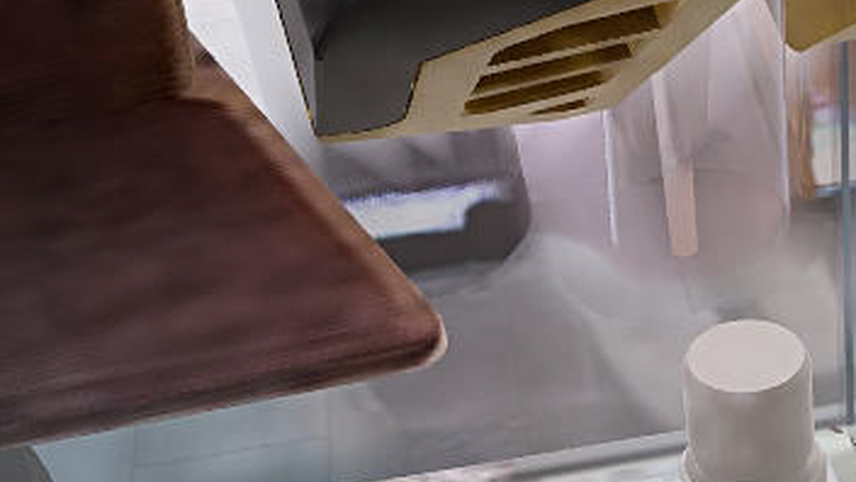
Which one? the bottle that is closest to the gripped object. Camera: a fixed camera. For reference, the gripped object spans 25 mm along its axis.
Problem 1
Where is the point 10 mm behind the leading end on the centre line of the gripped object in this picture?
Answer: (695, 129)
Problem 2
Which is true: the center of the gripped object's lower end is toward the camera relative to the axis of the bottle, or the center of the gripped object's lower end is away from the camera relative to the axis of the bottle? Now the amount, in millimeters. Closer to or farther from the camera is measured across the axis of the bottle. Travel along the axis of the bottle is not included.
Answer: toward, 3 mm
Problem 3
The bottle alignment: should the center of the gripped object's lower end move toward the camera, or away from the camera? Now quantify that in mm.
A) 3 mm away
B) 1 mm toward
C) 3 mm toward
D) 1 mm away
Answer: A
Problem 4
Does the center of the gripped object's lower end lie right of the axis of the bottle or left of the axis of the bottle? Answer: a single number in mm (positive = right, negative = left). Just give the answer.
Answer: -3
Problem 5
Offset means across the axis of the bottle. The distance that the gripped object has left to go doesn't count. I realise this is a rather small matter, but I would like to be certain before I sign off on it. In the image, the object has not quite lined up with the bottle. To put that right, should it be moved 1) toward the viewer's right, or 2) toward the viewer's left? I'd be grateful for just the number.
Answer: 1
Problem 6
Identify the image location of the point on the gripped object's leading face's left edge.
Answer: (610, 225)
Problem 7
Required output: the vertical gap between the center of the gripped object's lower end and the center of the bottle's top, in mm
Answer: 18 mm
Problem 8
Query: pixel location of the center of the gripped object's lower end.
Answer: (700, 221)
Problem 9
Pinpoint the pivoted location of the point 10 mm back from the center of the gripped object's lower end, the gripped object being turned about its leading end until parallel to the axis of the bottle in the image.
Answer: (692, 126)
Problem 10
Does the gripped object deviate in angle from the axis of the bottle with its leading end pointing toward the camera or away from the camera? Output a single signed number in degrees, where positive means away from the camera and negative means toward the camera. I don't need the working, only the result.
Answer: 4
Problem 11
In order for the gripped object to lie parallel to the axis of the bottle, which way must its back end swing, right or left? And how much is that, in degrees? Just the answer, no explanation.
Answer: left, 1°
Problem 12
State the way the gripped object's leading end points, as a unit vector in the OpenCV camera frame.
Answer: [0.06, 0.79, 0.61]
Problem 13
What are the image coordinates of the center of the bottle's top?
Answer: (745, 355)
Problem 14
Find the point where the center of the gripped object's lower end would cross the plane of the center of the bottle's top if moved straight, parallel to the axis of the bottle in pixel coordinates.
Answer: (712, 378)
